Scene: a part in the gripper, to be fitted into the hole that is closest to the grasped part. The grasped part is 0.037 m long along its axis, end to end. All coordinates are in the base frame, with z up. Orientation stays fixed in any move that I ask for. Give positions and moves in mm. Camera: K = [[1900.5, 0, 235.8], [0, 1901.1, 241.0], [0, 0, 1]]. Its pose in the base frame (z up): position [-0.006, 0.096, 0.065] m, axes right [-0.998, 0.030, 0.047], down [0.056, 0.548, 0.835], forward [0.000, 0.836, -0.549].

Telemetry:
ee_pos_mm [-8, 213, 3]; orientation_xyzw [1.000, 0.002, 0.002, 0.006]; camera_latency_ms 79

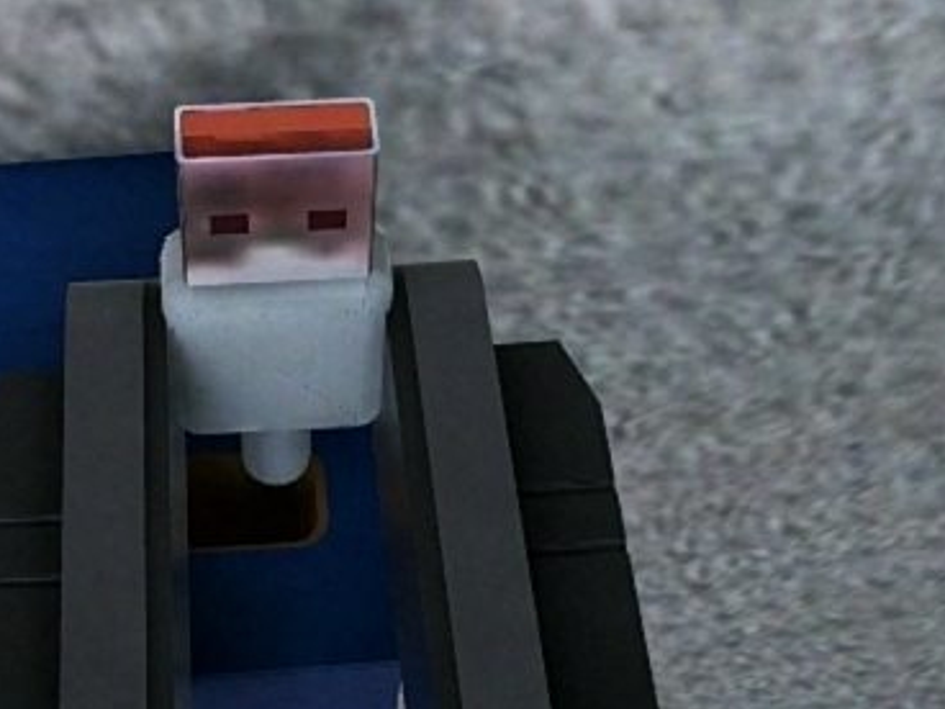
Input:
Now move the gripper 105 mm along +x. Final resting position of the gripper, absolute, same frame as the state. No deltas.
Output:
[97, 213, 3]

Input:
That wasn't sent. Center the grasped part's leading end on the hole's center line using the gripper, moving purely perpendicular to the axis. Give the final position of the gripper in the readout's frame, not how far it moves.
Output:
[-3, 213, 3]
